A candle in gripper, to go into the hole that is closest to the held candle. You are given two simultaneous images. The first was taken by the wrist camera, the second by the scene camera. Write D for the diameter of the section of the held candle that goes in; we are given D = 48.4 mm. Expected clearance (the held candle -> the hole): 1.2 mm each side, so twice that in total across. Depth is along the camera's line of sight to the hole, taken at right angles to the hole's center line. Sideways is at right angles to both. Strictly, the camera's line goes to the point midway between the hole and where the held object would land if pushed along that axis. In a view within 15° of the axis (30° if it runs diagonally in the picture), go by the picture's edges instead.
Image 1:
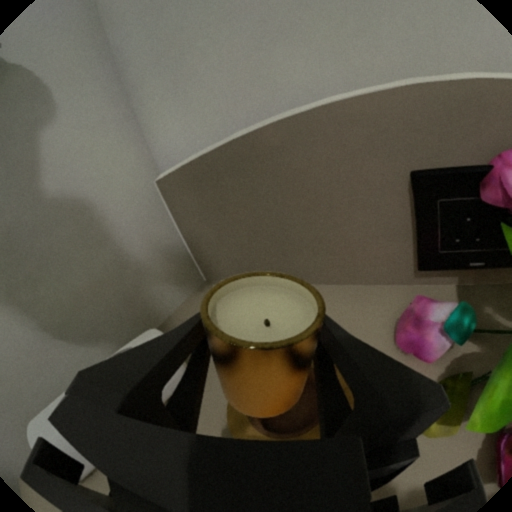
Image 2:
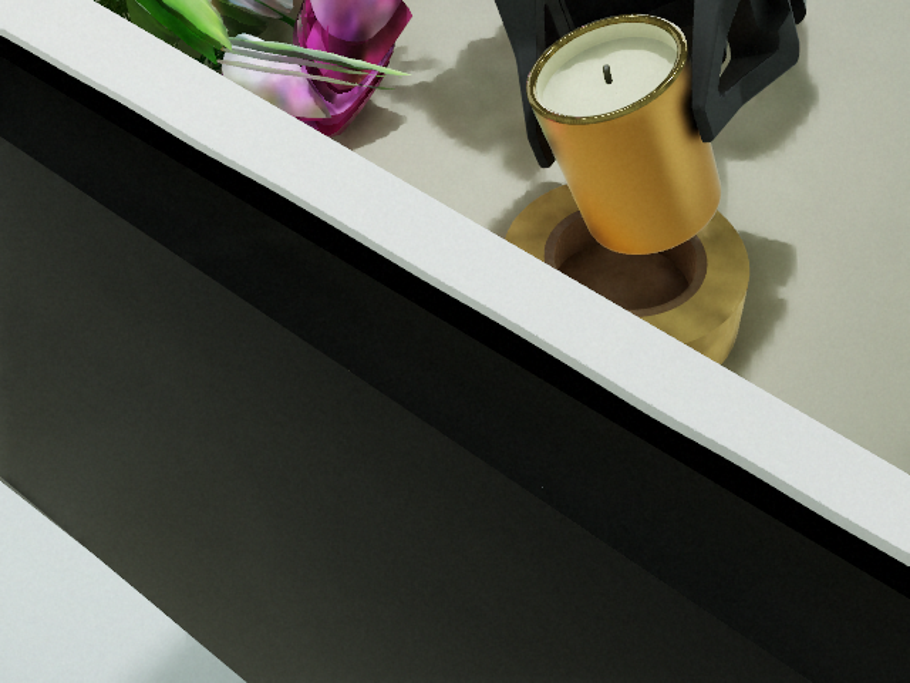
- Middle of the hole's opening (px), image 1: [286, 398]
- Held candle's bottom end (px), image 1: [262, 384]
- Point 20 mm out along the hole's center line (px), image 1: [277, 385]
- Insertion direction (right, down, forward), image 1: [0.36, 0.84, 0.41]
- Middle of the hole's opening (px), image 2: [625, 257]
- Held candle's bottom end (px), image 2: [654, 208]
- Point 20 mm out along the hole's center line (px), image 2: [630, 216]
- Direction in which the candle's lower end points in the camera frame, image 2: [0.35, 0.65, 0.68]
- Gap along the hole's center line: 24.5 mm
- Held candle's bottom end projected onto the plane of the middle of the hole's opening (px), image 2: [647, 259]
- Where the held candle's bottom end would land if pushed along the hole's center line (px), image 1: [275, 401]
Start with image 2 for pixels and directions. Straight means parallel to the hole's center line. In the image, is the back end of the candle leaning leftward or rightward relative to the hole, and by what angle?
Leftward, 20°
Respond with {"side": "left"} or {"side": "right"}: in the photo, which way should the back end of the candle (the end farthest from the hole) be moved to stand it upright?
{"side": "right"}
